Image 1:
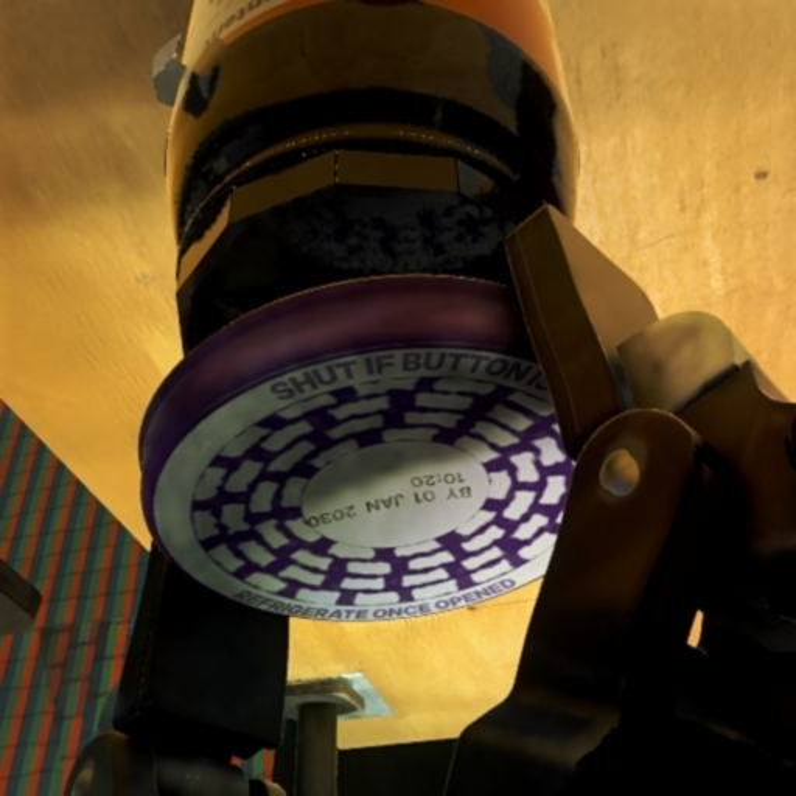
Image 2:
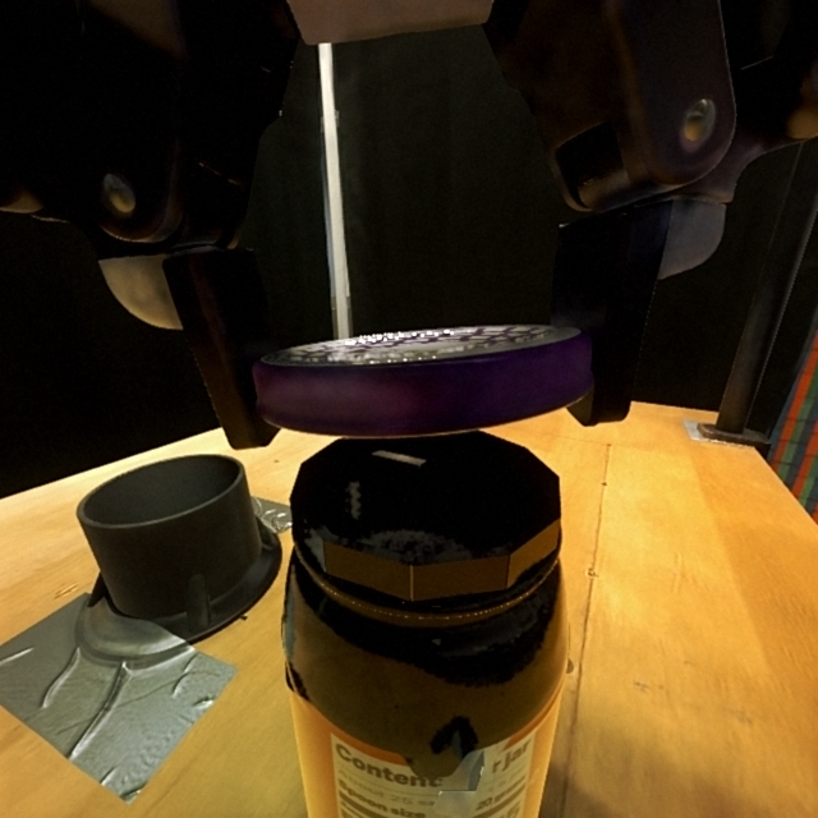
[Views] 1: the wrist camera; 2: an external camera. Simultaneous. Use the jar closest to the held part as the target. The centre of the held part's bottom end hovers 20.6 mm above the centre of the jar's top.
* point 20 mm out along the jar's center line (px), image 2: [426, 386]
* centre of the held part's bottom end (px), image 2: [420, 382]
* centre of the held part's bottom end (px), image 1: [390, 453]
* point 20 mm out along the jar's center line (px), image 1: [377, 450]
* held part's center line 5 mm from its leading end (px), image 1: [394, 483]
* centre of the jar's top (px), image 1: [376, 342]
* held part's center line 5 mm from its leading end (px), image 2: [418, 360]
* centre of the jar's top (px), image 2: [425, 469]

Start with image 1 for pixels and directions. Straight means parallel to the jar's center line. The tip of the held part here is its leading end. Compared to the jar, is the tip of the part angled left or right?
Left.

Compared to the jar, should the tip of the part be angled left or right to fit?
Right.
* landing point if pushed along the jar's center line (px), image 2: [420, 466]
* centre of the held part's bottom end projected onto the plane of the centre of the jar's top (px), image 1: [387, 341]

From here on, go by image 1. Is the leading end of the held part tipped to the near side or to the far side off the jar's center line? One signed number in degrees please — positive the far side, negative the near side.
2

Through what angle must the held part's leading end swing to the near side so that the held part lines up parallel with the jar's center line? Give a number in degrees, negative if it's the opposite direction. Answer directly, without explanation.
2

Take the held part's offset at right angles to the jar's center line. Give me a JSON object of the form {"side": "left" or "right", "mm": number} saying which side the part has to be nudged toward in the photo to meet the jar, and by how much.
{"side": "left", "mm": 1.7}

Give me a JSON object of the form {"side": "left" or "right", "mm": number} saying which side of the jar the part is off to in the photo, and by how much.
{"side": "right", "mm": 1.7}
